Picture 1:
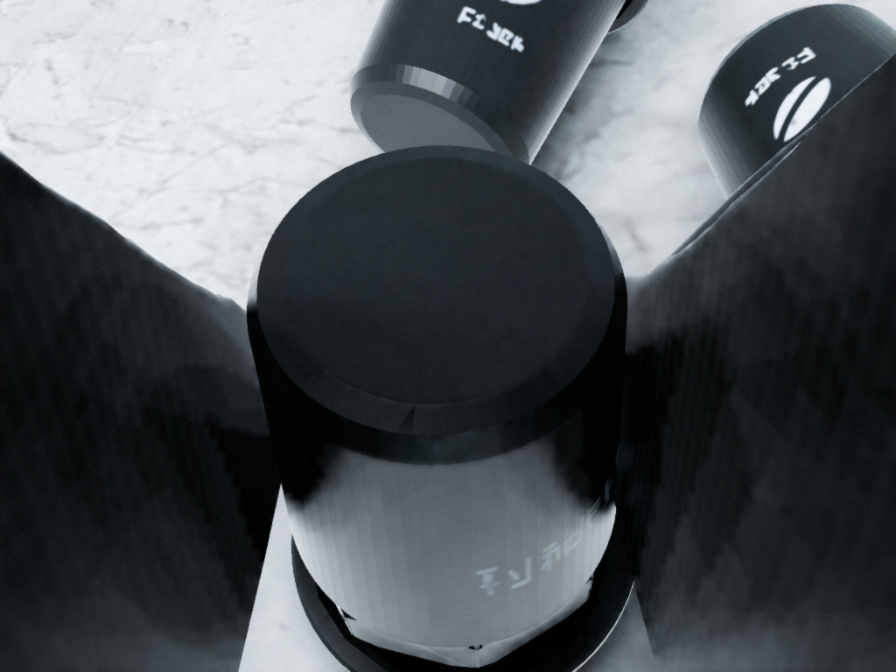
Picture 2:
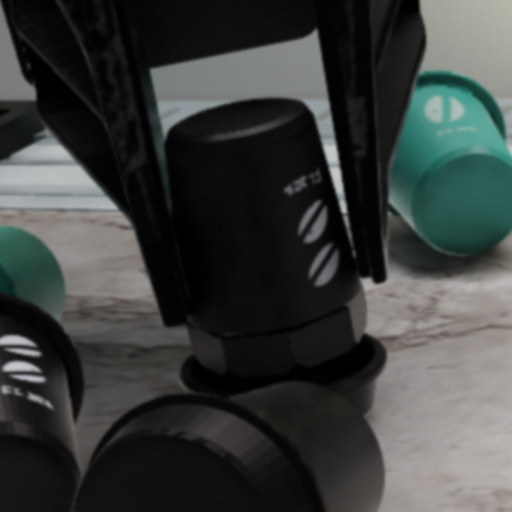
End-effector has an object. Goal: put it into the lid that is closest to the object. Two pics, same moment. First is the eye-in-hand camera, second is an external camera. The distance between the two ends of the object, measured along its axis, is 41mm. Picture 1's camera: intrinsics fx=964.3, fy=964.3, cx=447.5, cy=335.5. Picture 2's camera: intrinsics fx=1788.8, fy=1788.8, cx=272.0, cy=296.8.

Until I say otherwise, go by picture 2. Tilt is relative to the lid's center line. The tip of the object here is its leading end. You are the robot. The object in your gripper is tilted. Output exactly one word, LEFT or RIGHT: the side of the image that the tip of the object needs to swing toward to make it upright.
LEFT
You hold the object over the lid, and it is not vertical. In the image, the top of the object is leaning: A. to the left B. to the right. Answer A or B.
A
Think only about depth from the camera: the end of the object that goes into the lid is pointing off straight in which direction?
Away from the camera
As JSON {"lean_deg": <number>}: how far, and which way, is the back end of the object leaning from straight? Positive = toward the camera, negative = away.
{"lean_deg": 2}
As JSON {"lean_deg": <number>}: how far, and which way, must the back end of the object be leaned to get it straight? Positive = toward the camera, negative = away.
{"lean_deg": -2}
